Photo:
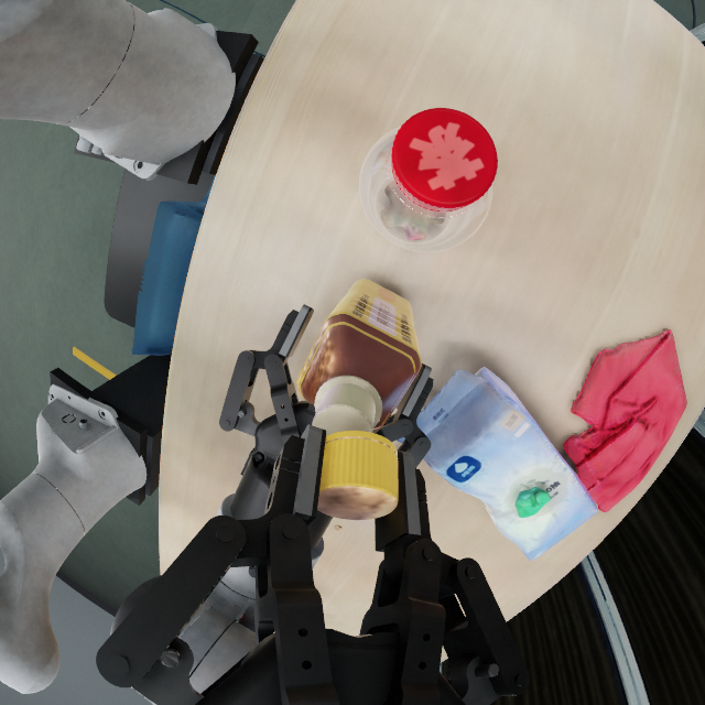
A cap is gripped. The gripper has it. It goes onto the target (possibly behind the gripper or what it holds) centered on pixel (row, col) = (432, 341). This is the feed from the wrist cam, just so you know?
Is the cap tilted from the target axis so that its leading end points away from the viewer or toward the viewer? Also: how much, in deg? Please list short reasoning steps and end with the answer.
If it were straight, the cap would be seen about 37° from end-on
It's seen about 58° from end-on
Its rear end leans 58 - 37 = 21° away from the viewer, so its leading end points toward the viewer
Final answer: Toward, 21 deg
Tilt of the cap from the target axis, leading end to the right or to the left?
Left
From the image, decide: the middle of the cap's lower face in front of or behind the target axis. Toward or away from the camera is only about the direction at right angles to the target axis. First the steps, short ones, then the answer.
Leading end at (356, 453), target at (341, 432)
Gap along the axis ≈ 10.0 mm
Pushed straight on, it lands at (359, 439)
Its miss has a component of 3.3 px away from the viewer
Scale that way ≈ 1.99 px/mm
Offset = 3.3 / 1.99 = 1.7 mm
Final answer: Behind
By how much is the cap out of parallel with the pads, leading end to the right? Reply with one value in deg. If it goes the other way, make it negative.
0
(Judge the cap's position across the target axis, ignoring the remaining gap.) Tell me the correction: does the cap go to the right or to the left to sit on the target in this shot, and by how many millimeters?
To the left, 7.8 millimeters
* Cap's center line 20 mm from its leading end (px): (353, 500)
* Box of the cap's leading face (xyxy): [315, 430, 397, 473]
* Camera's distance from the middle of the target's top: 14.5 cm
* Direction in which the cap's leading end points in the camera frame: [0.05, -0.66, 0.75]
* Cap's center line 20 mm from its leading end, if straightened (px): (349, 487)
